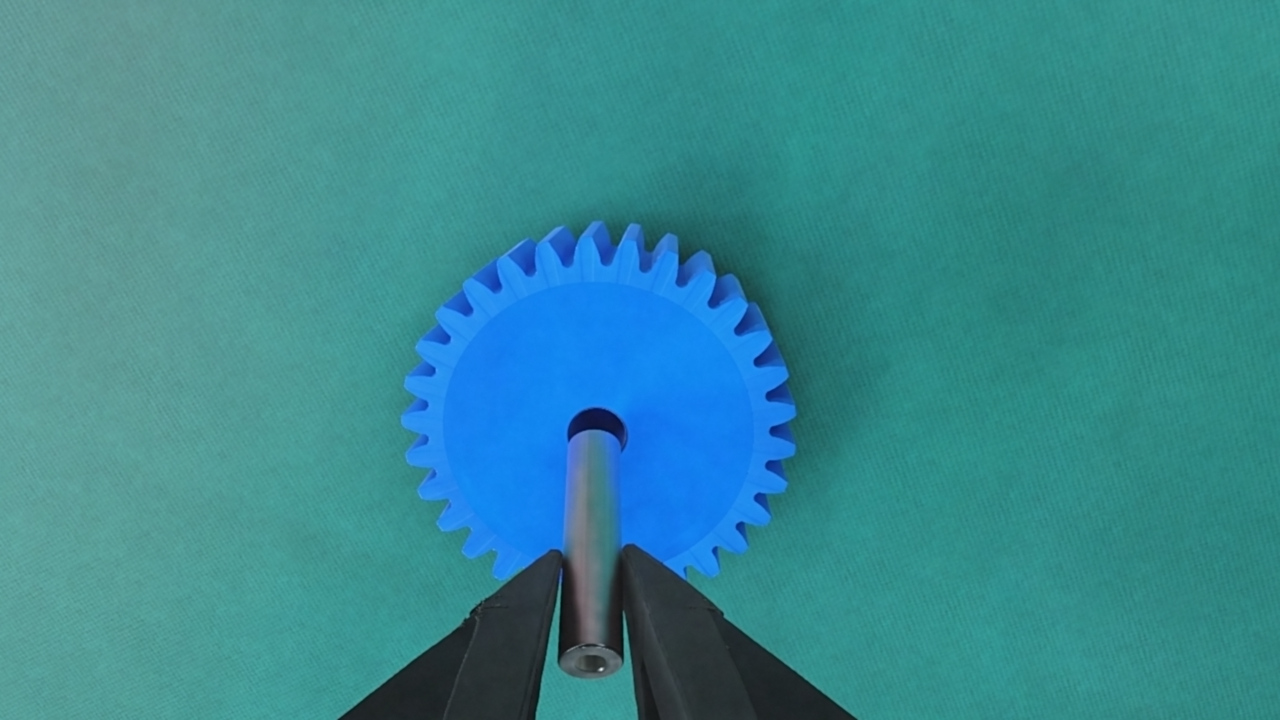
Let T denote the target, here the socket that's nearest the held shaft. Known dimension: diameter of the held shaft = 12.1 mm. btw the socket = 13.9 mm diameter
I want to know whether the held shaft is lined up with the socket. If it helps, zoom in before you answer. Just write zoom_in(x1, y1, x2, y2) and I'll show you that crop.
zoom_in(420, 330, 680, 590)
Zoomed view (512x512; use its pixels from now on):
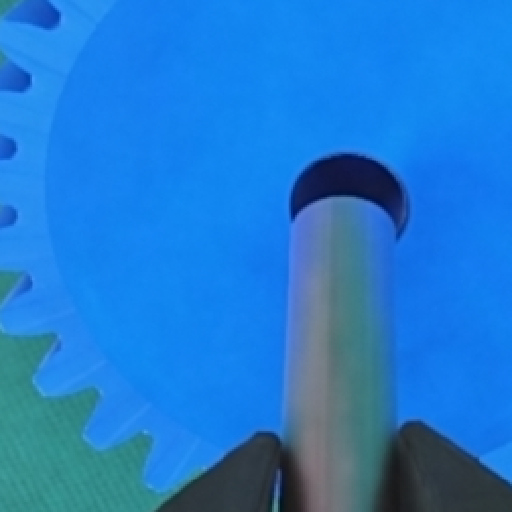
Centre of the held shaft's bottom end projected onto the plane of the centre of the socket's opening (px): (353, 190)
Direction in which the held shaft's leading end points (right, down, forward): [-0.03, -0.65, 0.76]
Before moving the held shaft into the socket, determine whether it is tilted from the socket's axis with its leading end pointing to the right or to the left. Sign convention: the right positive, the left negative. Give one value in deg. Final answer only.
-9
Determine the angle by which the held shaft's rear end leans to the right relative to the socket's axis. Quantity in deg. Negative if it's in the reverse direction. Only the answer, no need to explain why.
+9
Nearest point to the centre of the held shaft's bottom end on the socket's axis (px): (339, 248)
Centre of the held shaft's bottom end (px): (343, 230)
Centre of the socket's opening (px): (349, 207)
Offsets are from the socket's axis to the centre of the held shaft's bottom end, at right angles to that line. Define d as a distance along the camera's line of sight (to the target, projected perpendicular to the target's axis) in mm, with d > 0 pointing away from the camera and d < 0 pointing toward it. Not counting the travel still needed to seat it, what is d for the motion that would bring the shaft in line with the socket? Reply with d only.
2.3
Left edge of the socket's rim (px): (294, 194)
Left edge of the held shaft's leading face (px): (291, 224)
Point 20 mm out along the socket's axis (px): (333, 272)
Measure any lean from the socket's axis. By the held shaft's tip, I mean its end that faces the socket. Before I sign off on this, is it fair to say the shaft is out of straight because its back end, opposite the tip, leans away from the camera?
Yes
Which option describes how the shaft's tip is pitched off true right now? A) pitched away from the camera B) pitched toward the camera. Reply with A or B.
B
